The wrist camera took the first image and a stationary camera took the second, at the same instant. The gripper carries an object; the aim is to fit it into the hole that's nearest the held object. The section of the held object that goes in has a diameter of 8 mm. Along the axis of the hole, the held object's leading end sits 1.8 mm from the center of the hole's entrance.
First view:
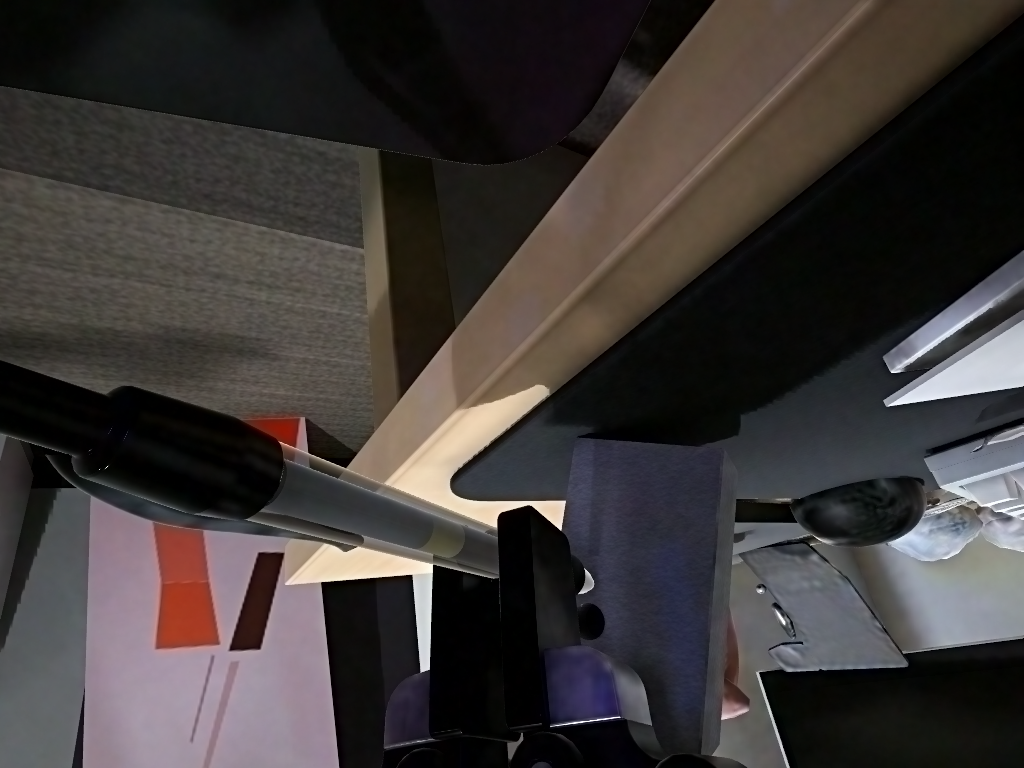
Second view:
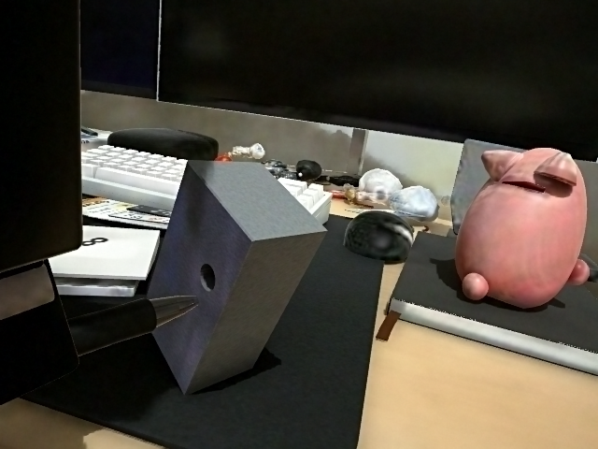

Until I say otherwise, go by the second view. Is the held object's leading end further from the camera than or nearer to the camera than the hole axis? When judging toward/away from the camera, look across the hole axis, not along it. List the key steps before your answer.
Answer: The second view: leading end at (196, 300), hole at (207, 277)
The first view: leading end at (588, 583), hole at (588, 621)
Let g be the gap along the axis, d the offset away from the second view's camera, and s the offset downward in the second view
s ≈ 7.0 mm
In the second view it looks 5.2 mm out along the axis: 0.86 g + 0.51 d - 0.01 s = 5.2
In the first view it looks -1.2 mm out along the axis: 0.34 g - 0.77 d + 0.54 s = -1.2
Solving: g = 1.8 mm, d = 7.3 mm
So: Further
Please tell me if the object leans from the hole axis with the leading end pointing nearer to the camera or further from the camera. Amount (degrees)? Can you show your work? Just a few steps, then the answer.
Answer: Leading end at (196, 300)
30 mm back along its center line: (108, 326)
If it were straight, that would be at (109, 321)
The difference has a component of 1.7 px further from the camera
At about 1.13 px/mm, that's 1.7 / 1.13 = 1.5 mm
Its back end leans asin(1.5 / 30) = 3° that way, so its leading end points nearer to the camera
So: Nearer, 3°
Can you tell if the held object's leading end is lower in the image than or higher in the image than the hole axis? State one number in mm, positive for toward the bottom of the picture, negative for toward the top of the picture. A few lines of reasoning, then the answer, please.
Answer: Leading end at (196, 300), hole at (207, 277)
Gap along the axis ≈ 1.8 mm
Pushed straight in, it lands at (200, 299)
Its miss has a component of 20.0 px toward the bottom of the picture
Scale that way ≈ 2.85 px/mm
Offset = 20.0 / 2.85 = 7.0 mm
So: 7.0
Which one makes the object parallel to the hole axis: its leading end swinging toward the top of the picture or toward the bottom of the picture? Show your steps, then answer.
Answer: Leading end at (196, 300)
30 mm back along its center line: (108, 326)
If it were straight, that would be at (109, 321)
The difference has a component of 5.4 px toward the bottom of the picture
At about 3.31 px/mm, that's 5.4 / 3.31 = 1.6 mm
Its back end leans asin(1.6 / 30) = 3° that way, so its leading end points toward the top of the picture
So: Down
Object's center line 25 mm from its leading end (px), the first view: (554, 572)
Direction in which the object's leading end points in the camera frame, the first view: [0.45, 0.40, 0.80]
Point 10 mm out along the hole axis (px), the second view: (181, 282)
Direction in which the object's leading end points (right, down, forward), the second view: [0.73, -0.14, 0.67]
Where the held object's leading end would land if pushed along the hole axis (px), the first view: (590, 583)
